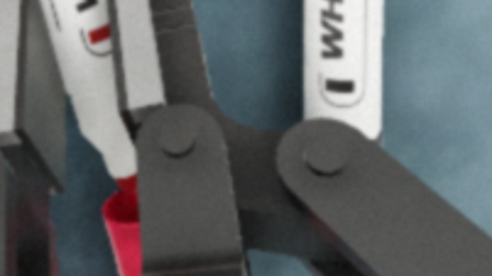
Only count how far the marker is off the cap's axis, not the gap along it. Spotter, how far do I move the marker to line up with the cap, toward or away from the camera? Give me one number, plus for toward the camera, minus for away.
-2 mm
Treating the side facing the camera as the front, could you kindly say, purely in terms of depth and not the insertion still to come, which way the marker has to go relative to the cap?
Toward the back
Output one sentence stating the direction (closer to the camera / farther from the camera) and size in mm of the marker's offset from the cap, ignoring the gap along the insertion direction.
The marker is 2 mm closer to the camera.
